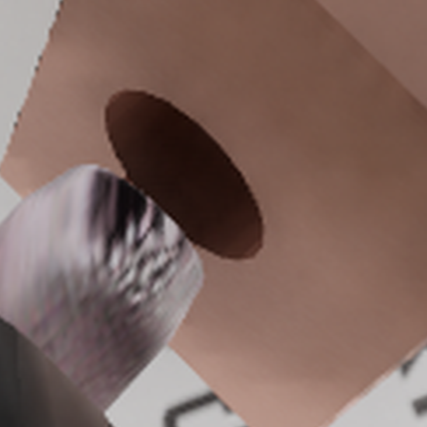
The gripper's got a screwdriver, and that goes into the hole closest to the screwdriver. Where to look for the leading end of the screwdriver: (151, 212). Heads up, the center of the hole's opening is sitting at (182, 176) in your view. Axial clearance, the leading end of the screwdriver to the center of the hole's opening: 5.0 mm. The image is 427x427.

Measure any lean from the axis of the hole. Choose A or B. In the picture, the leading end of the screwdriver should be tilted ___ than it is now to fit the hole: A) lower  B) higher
A
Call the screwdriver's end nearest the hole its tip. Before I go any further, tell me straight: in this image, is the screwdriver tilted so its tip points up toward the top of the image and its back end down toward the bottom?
Yes
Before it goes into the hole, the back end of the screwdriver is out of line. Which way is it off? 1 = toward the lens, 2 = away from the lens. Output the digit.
2
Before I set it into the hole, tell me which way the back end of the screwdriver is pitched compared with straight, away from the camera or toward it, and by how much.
Away from the camera by 9°
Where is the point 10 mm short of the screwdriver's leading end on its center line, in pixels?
(80, 288)
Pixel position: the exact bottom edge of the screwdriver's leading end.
(211, 269)
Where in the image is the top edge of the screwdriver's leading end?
(90, 155)
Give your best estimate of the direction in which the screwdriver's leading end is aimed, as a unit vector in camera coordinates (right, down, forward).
[0.66, -0.72, 0.22]
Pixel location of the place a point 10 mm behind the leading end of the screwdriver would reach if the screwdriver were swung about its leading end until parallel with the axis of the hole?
(77, 278)
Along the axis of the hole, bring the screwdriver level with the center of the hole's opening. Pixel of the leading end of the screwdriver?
(186, 180)
